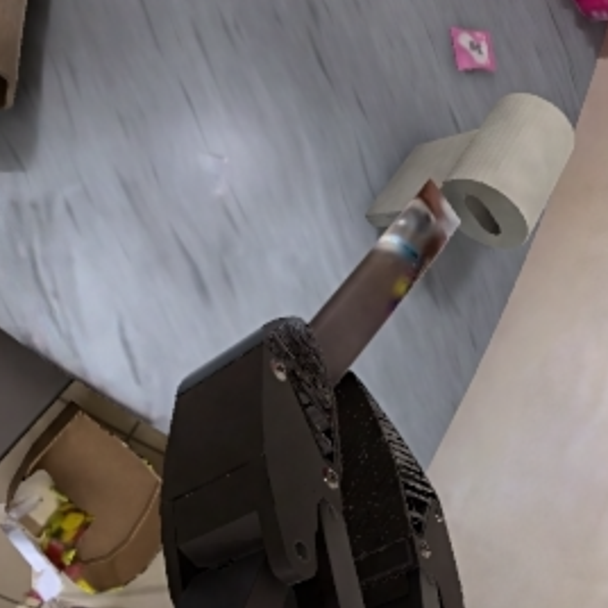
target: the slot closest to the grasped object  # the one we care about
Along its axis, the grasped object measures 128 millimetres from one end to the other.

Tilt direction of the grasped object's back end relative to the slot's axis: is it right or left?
left

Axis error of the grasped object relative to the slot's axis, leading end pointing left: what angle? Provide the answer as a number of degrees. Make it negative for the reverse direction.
-4

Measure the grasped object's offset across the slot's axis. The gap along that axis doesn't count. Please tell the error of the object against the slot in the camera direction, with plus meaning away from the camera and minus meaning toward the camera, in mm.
-5.5 mm

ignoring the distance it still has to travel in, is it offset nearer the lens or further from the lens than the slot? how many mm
nearer the lens, 5.5 mm

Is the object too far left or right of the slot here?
left

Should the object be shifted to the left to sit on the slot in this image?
No

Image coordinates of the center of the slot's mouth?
(482, 215)

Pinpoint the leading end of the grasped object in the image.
(446, 200)

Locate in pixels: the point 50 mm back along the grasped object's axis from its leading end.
(365, 301)

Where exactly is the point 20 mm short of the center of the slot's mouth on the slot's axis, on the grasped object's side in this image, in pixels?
(458, 254)

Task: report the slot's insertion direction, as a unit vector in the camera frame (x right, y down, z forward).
[0.56, -0.73, 0.38]

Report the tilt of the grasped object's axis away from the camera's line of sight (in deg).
58 degrees

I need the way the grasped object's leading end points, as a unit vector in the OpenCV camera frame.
[0.61, -0.70, 0.37]

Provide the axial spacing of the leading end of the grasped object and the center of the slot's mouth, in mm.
6.6 mm

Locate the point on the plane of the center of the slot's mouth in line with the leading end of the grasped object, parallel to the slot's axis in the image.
(454, 187)
